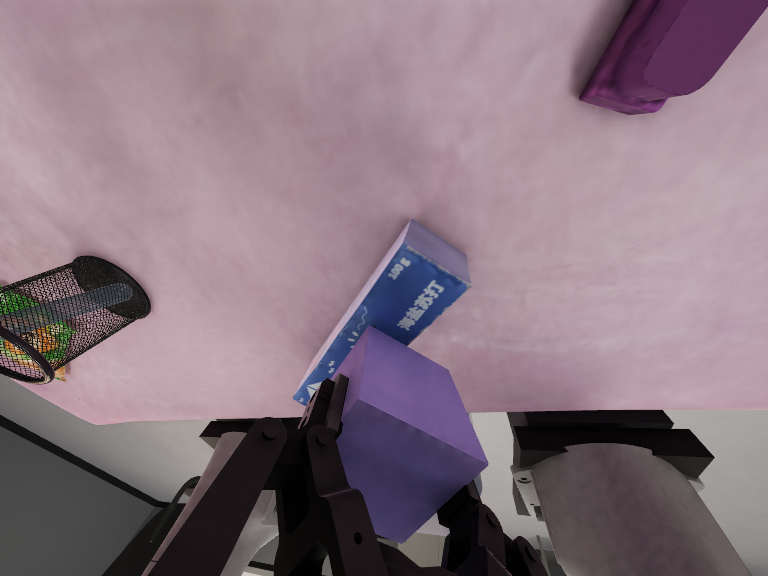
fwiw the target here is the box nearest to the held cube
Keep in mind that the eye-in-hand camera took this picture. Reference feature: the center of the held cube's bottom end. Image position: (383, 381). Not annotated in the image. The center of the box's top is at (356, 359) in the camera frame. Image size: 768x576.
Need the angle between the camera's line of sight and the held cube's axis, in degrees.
39

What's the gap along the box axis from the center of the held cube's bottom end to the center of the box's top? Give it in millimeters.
16 mm

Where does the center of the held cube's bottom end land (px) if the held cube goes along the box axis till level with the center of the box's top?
(386, 364)

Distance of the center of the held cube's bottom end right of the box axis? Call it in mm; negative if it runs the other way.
24

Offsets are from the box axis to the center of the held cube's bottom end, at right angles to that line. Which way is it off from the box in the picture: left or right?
Right

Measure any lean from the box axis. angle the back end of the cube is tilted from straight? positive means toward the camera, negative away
+17°

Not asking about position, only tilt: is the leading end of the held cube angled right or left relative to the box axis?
Left

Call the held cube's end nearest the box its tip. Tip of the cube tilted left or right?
Left

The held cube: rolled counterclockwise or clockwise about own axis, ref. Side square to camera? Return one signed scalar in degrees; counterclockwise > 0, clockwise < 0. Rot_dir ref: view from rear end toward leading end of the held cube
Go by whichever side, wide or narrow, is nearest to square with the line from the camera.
-34
